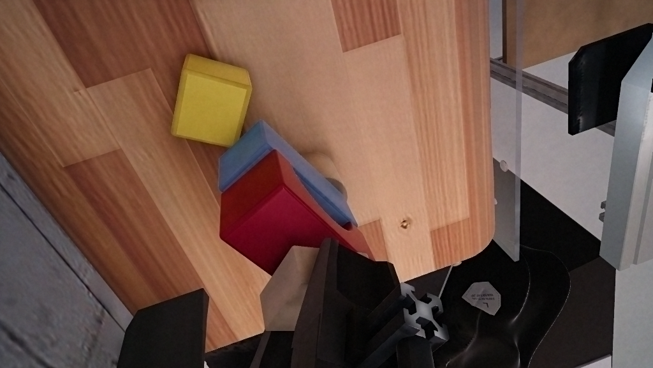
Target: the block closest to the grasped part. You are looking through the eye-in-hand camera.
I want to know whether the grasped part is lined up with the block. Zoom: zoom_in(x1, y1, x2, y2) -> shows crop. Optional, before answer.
zoom_in(170, 60, 460, 350)
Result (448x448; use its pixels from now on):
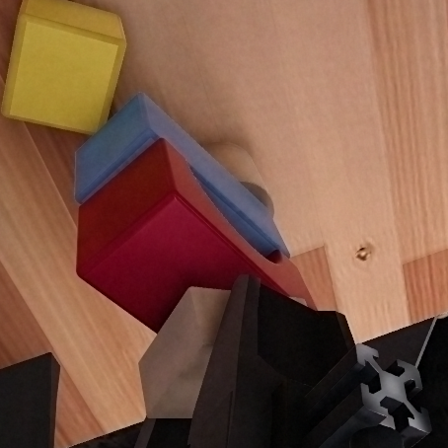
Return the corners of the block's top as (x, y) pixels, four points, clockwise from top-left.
(73, 276), (176, 191), (331, 334), (243, 399)
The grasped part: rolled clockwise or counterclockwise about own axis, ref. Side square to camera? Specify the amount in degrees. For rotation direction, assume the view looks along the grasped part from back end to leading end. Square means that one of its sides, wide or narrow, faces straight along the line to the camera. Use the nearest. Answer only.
clockwise, 35 degrees
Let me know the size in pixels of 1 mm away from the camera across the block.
3.2
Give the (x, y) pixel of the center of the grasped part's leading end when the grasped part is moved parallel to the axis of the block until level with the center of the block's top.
(216, 312)
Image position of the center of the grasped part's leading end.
(220, 330)
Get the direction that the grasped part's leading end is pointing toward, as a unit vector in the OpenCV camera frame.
[-0.26, -0.70, 0.67]
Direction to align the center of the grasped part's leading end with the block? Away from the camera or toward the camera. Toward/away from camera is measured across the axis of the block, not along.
toward
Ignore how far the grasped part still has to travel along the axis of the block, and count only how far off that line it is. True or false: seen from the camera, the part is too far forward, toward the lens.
False
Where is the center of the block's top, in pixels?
(214, 308)
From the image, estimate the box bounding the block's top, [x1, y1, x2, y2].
[73, 191, 331, 399]
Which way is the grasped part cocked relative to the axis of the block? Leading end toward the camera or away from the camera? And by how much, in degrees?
toward, 15 degrees
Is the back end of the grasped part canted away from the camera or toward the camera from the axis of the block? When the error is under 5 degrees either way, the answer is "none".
away
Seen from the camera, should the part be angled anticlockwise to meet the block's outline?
No
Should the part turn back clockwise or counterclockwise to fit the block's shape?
clockwise
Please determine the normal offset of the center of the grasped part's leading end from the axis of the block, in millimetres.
1.6 mm
